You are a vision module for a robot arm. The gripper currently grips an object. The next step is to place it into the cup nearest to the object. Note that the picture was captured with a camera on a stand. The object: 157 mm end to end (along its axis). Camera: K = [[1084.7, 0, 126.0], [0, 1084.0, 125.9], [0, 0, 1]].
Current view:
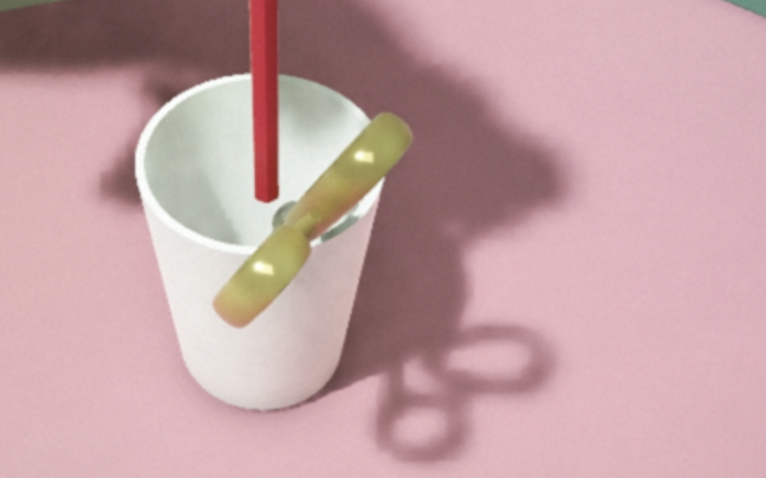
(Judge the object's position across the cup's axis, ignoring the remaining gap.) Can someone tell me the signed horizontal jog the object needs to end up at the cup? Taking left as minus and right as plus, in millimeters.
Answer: -2.4 mm
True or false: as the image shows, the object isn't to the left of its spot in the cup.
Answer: True
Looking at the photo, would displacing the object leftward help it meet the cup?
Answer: Yes
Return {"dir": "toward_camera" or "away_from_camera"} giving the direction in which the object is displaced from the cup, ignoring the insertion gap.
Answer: {"dir": "toward_camera"}
